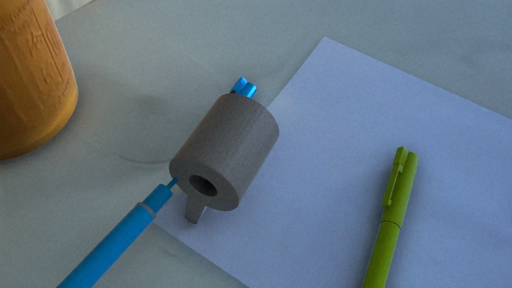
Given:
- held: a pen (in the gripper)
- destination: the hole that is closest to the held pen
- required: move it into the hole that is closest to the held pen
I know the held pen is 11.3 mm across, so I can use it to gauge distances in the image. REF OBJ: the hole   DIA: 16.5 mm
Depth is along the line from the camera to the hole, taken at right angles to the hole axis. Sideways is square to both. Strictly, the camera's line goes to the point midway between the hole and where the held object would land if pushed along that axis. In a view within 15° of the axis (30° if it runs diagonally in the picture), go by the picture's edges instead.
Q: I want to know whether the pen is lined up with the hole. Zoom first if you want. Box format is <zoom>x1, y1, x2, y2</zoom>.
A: <zoom>110, 100, 250, 240</zoom>
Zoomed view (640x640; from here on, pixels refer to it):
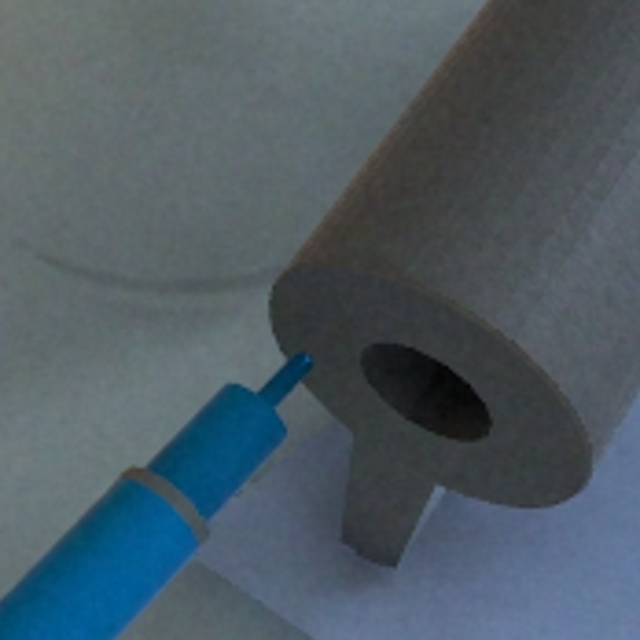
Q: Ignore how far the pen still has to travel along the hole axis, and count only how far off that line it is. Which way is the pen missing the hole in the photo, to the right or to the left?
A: It's missing it to the left.
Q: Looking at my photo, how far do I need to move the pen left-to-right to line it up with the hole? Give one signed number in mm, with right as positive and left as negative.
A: +13 mm
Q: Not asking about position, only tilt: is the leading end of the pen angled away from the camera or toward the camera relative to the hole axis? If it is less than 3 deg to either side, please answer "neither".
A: neither
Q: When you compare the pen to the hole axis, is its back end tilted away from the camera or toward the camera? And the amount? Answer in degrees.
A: toward, 0.6 deg
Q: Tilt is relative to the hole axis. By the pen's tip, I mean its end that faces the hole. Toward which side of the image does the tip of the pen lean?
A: Right
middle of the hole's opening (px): (425, 392)
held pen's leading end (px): (308, 355)
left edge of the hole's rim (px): (362, 350)
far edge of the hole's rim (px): (405, 418)
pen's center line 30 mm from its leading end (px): (122, 552)
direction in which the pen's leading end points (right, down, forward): [0.53, -0.63, 0.57]
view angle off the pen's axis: 64.9 deg
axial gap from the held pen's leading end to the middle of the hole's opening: 0.3 cm
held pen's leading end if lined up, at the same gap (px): (412, 412)
